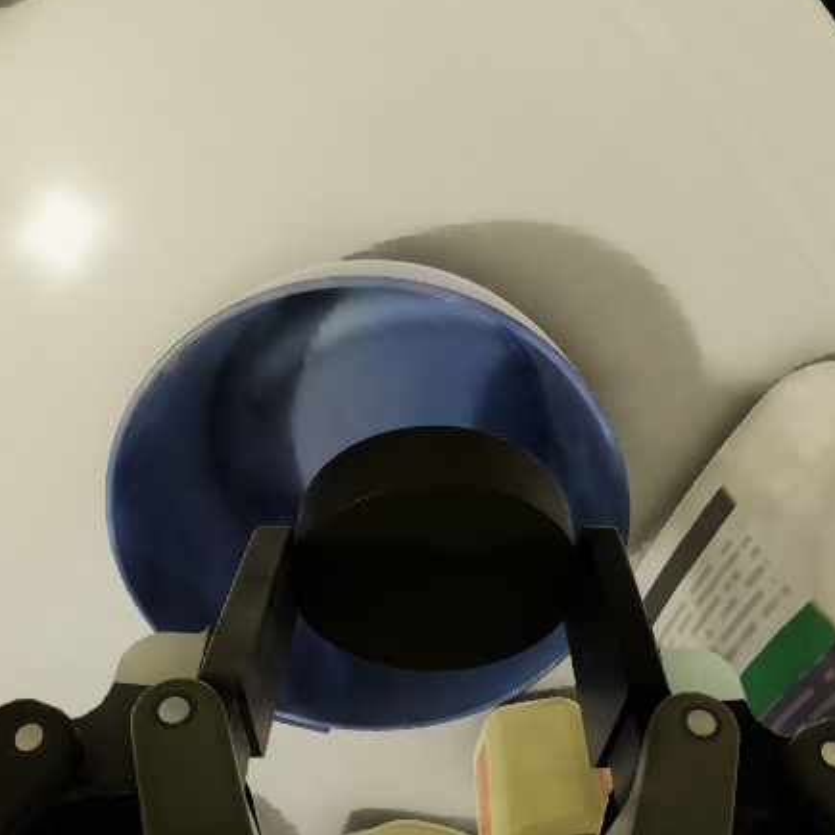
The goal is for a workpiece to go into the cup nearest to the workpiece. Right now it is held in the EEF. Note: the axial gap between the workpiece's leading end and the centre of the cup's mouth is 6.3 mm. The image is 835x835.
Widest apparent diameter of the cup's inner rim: 509 px
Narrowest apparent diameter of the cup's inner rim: 437 px
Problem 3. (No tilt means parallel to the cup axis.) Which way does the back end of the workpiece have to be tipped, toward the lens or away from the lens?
Toward the lens
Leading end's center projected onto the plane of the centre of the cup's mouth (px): (433, 514)
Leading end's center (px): (434, 532)
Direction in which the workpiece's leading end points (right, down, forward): [-0.02, -0.72, 0.70]
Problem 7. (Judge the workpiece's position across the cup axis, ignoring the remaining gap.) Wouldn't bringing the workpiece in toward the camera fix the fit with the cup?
No
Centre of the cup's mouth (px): (360, 548)
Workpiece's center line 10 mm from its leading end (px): (434, 574)
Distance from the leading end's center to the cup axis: 16 mm
